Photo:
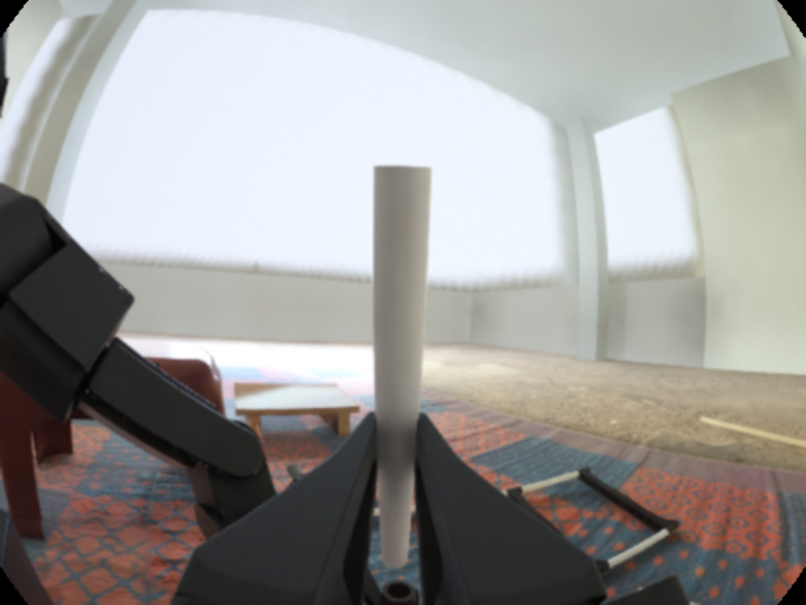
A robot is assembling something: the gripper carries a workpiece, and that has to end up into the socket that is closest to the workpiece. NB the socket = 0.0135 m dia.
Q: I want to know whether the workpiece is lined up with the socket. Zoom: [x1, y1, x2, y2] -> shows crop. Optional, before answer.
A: [320, 425, 500, 605]
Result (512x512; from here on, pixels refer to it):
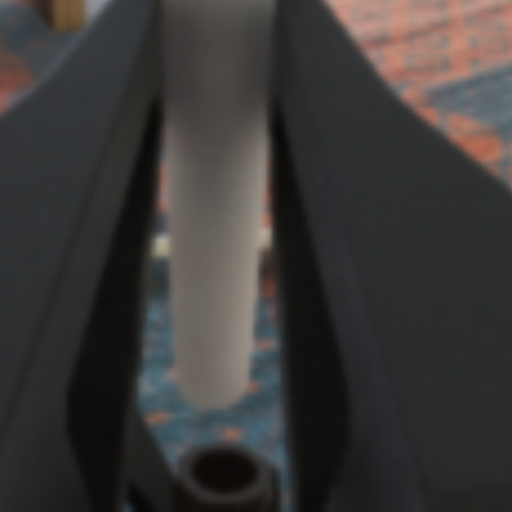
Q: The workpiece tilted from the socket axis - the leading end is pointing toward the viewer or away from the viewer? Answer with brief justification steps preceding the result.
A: If it were straight, the workpiece would be seen about 48° from end-on
It's seen about 24° from end-on
Its back end leans 48 - 24 = 24° toward the viewer, so its leading end points away from the viewer
Answer: away
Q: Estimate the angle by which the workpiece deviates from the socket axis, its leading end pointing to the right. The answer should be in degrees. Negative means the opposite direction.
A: 0
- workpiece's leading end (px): (212, 379)
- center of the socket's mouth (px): (224, 471)
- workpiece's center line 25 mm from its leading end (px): (213, 322)
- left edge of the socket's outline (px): (190, 469)
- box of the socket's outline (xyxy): [190, 450, 257, 494]
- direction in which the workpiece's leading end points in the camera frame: [-0.02, 0.93, 0.37]
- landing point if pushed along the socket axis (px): (206, 482)
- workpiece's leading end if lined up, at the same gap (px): (231, 368)
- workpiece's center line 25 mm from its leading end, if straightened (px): (217, 278)
